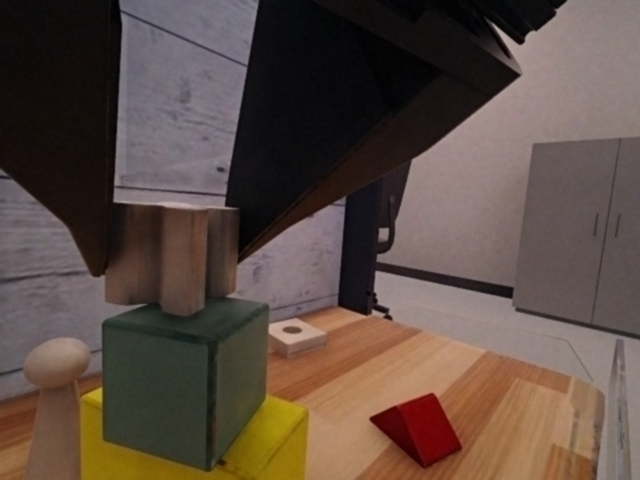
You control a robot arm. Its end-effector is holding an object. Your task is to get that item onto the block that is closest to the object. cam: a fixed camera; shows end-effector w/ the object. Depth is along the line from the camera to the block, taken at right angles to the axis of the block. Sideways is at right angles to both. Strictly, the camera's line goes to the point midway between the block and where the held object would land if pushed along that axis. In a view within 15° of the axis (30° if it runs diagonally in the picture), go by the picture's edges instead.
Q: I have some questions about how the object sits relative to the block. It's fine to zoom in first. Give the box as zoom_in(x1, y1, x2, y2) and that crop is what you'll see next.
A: zoom_in(0, 120, 310, 430)
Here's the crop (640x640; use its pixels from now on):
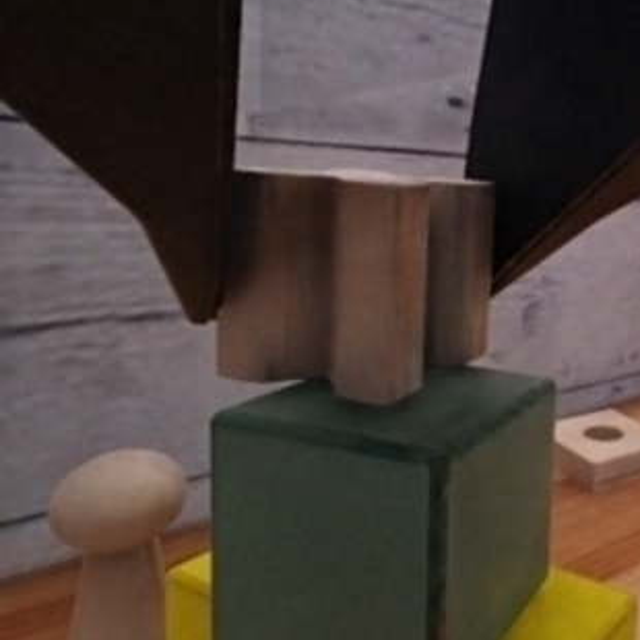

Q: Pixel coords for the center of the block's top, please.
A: (405, 391)

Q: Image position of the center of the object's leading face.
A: (365, 364)

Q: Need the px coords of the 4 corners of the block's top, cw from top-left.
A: (204, 410), (381, 349), (561, 376), (441, 455)

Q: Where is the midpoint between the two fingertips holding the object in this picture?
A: (343, 271)

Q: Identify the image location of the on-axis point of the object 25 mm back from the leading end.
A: (370, 175)

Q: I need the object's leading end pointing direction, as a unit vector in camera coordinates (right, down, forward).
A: [-0.08, 0.99, 0.13]

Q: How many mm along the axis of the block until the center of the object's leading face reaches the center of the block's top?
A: 0.9 mm

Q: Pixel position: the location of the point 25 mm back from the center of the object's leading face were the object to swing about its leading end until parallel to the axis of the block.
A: (370, 175)

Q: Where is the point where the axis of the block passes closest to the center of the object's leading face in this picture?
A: (405, 383)

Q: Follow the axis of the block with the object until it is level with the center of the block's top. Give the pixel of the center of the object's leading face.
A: (365, 371)

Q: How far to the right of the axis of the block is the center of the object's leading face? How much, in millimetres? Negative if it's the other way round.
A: -4.8

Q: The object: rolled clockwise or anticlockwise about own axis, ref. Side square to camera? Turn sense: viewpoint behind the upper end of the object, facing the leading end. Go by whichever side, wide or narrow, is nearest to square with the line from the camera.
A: Clockwise

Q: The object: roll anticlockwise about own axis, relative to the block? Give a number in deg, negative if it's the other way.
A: 2

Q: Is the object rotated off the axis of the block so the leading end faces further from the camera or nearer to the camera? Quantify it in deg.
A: Further, 2 deg

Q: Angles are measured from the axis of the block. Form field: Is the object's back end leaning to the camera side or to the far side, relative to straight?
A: The back end leans 2° to the camera side.

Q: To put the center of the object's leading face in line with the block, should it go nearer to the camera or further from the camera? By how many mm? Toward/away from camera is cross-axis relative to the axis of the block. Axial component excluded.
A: Nearer, 9.3 mm

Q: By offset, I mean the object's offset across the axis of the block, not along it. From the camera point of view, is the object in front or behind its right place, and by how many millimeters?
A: Behind, 9.3 mm
